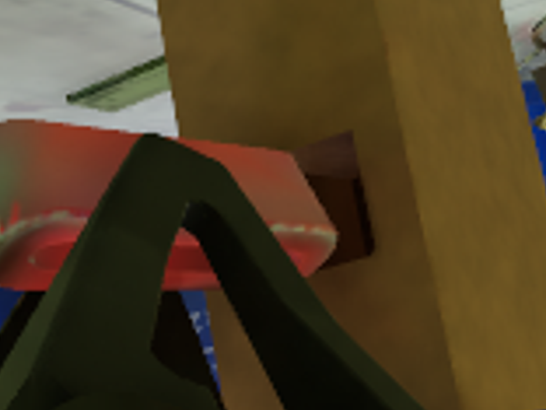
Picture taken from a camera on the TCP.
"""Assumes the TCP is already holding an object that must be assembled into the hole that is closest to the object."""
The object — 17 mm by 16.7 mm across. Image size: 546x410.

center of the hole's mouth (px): (310, 207)
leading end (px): (305, 224)
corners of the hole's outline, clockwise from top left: (249, 165), (351, 129), (377, 254), (270, 283)
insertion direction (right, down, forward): [0.58, 0.09, 0.81]
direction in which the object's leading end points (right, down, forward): [0.70, 0.08, 0.71]
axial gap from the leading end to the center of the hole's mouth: 1.5 mm
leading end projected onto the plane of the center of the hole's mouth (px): (309, 224)
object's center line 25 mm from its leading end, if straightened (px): (215, 216)
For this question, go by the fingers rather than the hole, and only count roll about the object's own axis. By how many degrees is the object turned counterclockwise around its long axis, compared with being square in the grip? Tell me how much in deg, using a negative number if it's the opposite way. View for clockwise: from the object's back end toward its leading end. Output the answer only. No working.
1
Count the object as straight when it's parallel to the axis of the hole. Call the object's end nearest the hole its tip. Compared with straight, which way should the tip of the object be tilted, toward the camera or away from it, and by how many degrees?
Away from the camera, 9°
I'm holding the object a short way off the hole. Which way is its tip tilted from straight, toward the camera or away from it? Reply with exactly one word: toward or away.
toward
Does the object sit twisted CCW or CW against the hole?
It sits twisted 24° CCW.
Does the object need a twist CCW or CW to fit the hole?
It needs a 24° twist CW.
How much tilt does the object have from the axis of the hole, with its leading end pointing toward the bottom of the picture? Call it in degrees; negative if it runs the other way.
-1
